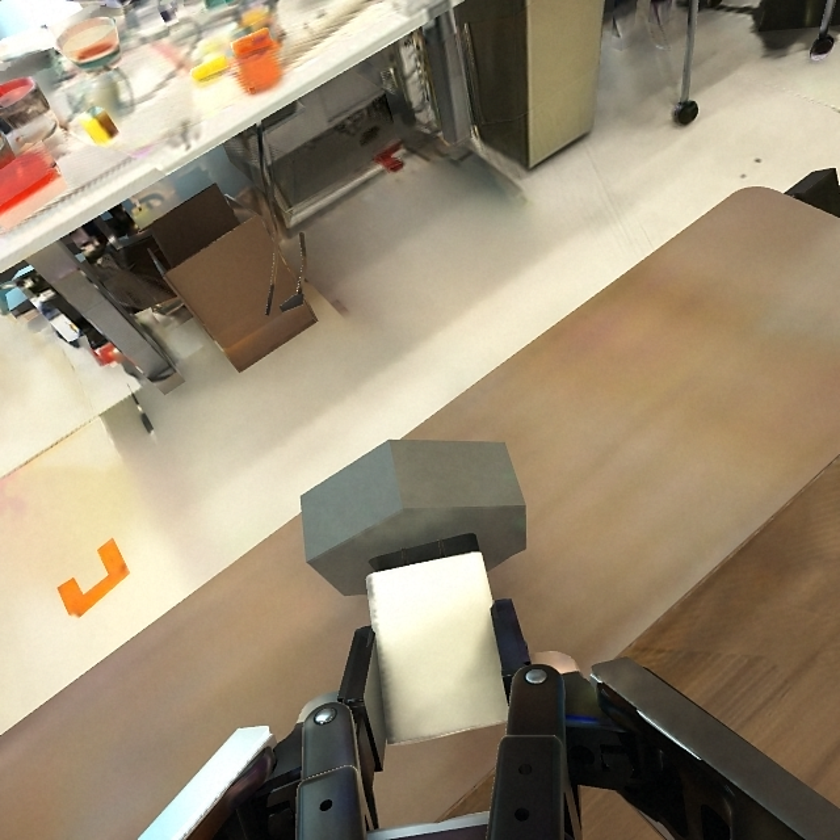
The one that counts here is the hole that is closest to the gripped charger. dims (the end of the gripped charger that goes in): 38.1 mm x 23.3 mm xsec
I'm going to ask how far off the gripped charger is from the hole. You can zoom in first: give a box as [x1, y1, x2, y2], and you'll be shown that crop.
[280, 430, 650, 800]
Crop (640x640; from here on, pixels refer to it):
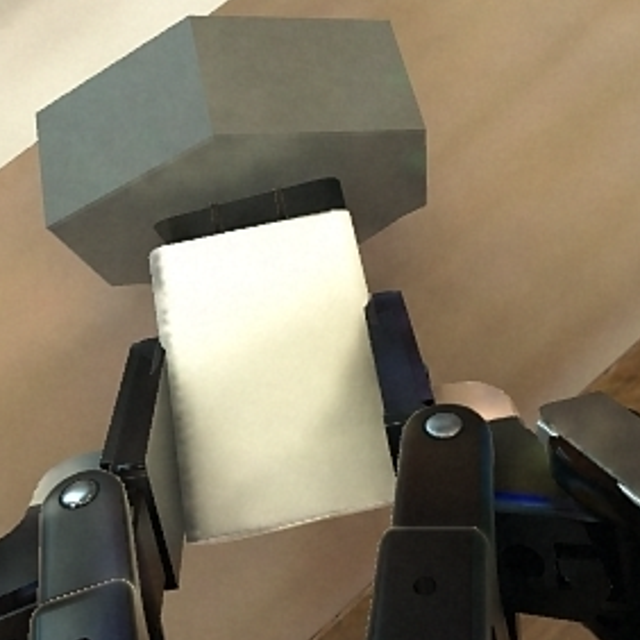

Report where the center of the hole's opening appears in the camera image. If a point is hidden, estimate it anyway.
(253,217)

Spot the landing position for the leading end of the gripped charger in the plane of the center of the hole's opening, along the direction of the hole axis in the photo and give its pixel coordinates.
(246,197)

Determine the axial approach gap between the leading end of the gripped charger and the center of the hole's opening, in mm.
0.4

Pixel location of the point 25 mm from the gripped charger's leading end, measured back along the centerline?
(270,328)

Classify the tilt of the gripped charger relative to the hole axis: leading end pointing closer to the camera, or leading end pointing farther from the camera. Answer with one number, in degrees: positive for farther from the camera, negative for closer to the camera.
-3

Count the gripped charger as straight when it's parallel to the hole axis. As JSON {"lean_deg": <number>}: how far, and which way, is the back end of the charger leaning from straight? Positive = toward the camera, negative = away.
{"lean_deg": -3}

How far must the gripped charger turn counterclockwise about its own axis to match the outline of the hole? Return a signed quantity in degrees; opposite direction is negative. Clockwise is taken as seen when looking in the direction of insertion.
+2

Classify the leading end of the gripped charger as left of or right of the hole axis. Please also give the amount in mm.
0.5 mm left

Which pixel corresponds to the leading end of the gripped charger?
(246,199)

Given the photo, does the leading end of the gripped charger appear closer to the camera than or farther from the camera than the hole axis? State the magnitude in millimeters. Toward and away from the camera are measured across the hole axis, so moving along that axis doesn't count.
12.4 mm closer

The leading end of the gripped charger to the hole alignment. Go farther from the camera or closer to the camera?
farther

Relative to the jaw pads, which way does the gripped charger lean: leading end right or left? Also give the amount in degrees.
2° left

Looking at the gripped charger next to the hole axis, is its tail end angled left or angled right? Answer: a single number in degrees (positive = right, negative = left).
-1

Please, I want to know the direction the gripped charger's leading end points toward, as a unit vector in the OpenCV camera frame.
[-0.18, -0.84, 0.51]
